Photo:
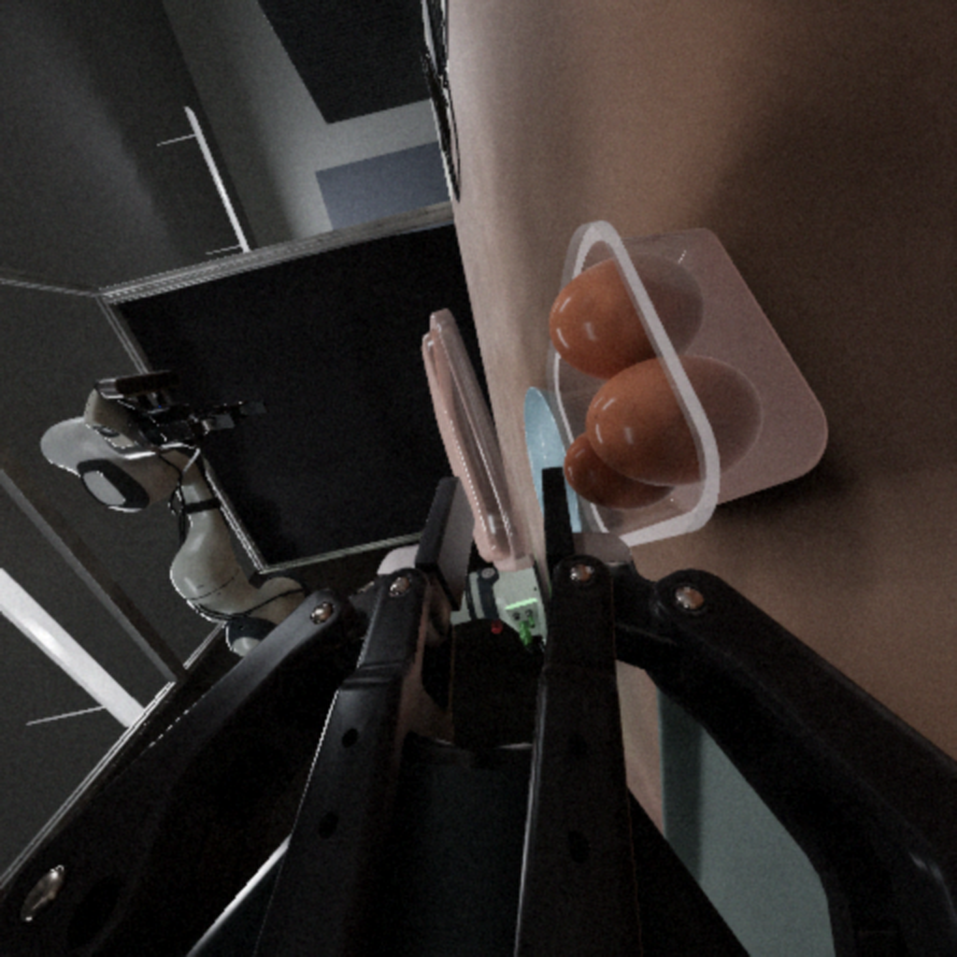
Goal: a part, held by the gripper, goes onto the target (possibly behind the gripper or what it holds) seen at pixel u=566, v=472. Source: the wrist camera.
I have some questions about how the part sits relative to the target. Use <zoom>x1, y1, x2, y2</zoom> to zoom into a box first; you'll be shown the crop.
<zoom>350, 270, 750, 670</zoom>
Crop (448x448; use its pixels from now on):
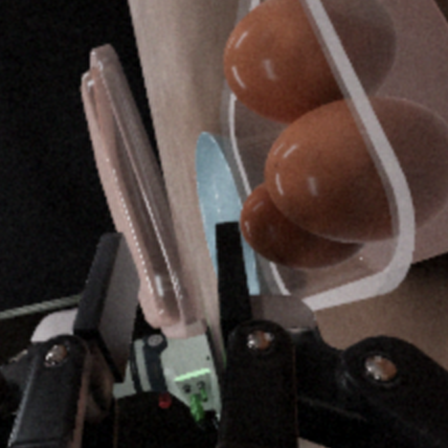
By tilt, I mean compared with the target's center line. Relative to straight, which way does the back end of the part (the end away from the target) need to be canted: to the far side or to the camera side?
Far side
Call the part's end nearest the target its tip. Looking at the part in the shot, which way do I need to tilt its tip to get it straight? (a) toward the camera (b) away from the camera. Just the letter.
a
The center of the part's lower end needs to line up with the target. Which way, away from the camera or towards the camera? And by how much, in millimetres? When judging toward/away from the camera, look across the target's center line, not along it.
Hard to tell from this view: somewhere between 19.0 mm towards and 5.0 mm towards. I'd look again from closer, or from another side.
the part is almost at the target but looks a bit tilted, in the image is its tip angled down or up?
its tip is angled up.
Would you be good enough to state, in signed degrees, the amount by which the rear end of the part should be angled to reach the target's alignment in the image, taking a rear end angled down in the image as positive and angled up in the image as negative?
-4.3°
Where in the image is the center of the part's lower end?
(146, 211)
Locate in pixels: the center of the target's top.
(242, 227)
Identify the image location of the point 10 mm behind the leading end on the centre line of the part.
(123, 218)
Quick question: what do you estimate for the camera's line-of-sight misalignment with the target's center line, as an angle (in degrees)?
75.9
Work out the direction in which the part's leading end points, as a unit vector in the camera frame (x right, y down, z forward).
[0.95, -0.29, 0.11]
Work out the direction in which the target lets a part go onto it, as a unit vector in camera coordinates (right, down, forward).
[0.98, -0.22, -0.02]
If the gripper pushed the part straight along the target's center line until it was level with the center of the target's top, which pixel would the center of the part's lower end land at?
(229, 192)
